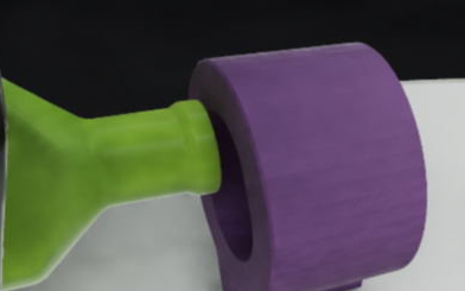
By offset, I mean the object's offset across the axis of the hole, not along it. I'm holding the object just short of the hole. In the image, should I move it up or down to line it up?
down
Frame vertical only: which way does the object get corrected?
Toward the bottom
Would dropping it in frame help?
Yes
